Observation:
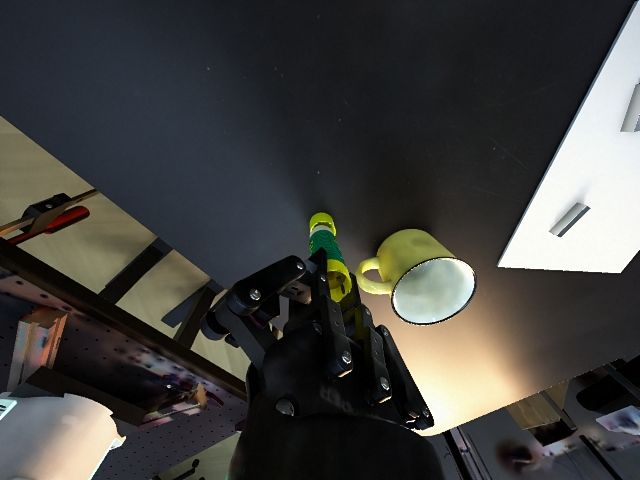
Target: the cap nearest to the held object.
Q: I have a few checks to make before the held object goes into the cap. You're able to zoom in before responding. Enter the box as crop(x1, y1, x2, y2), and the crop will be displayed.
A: crop(280, 180, 390, 290)
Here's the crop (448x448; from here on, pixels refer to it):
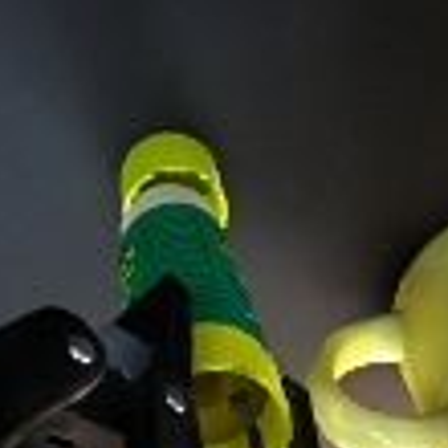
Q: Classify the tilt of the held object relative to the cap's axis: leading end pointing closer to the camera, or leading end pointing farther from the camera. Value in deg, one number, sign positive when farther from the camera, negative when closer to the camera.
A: 6
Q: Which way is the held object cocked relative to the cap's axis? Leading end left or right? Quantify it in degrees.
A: 1° left
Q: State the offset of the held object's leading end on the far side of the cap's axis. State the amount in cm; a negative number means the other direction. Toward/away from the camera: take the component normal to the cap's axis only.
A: 0.0
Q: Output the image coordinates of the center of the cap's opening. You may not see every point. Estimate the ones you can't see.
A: [175, 214]
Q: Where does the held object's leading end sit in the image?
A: [167, 223]
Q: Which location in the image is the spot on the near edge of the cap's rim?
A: [168, 172]
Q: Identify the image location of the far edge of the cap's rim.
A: [182, 255]
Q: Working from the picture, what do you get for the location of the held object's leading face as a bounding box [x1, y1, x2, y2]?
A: [124, 183, 209, 263]
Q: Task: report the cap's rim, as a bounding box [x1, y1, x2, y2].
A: [128, 171, 222, 256]
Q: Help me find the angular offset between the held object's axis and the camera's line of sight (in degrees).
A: 21
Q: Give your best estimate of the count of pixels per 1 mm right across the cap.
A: 3.4
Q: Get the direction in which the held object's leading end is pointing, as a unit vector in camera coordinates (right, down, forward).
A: [-0.07, -0.37, 0.93]
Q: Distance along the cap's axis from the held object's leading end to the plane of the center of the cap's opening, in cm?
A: Can't tell exactly at this size: probably 0 to 1.9 cm. A closer look would settle it.
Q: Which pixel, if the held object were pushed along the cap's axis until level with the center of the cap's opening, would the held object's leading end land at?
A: [166, 216]
